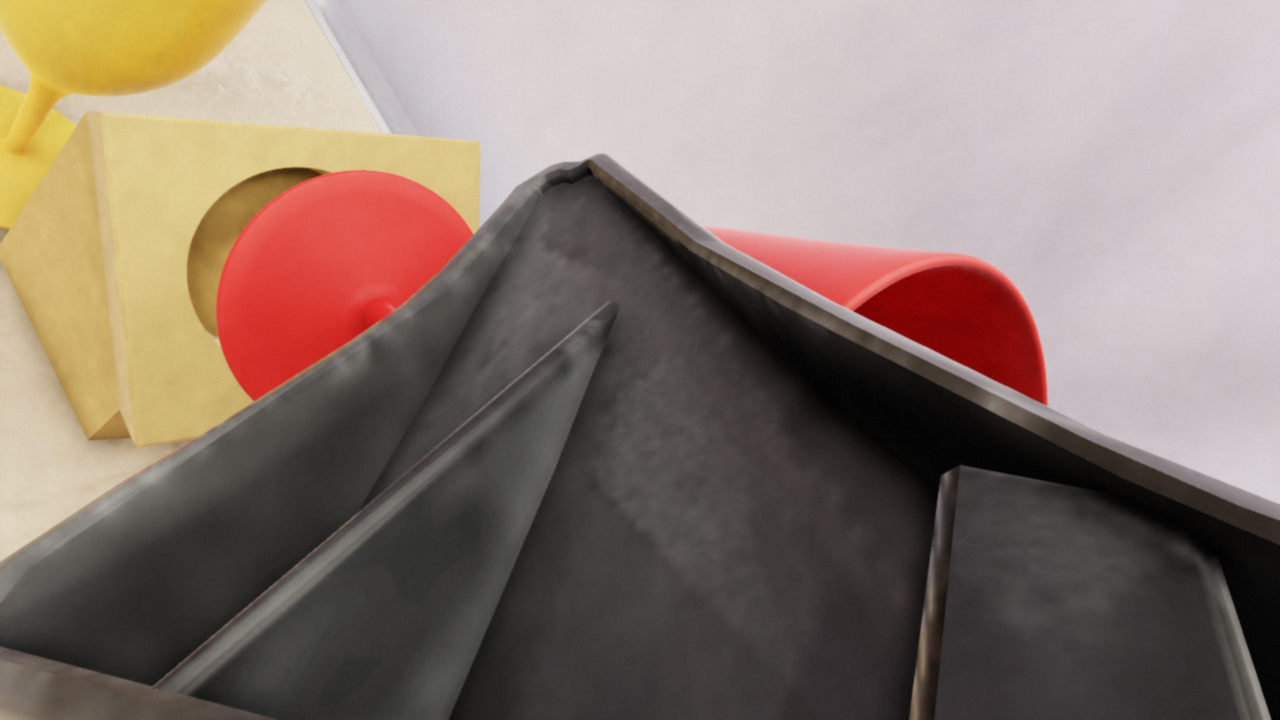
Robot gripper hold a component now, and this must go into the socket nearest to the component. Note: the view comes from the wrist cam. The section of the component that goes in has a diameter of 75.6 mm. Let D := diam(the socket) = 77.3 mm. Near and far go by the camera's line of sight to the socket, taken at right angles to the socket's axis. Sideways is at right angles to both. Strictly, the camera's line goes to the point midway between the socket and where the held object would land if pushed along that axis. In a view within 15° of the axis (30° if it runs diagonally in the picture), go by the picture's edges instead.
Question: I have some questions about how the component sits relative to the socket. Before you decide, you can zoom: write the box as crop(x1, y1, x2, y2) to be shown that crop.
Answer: crop(30, 0, 720, 690)
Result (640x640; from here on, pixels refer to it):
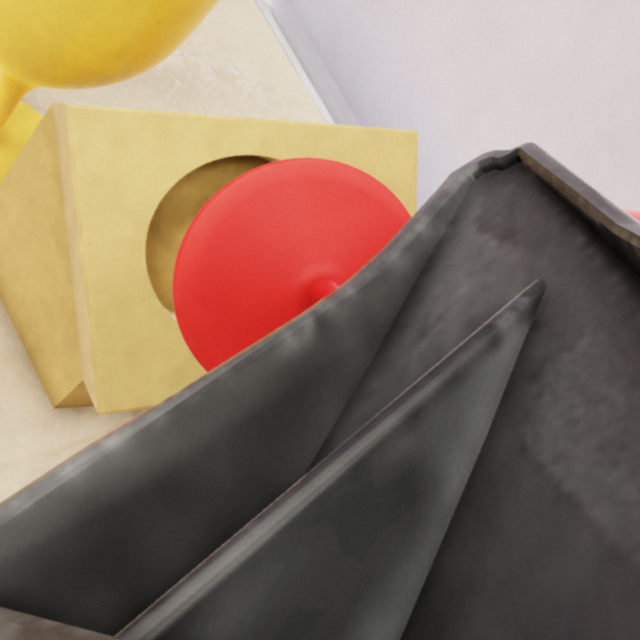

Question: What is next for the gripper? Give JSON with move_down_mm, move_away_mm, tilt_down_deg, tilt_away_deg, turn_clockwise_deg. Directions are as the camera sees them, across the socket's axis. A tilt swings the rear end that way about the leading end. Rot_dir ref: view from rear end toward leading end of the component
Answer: {"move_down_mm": -0.4, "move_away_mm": 9.8, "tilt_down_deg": 0, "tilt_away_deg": -1, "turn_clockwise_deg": 0}
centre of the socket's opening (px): [256, 255]
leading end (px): [310, 285]
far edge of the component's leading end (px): [404, 337]
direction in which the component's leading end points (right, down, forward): [-0.64, -0.26, 0.72]
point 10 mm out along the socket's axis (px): [264, 259]
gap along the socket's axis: 83 mm
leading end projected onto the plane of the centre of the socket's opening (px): [233, 243]
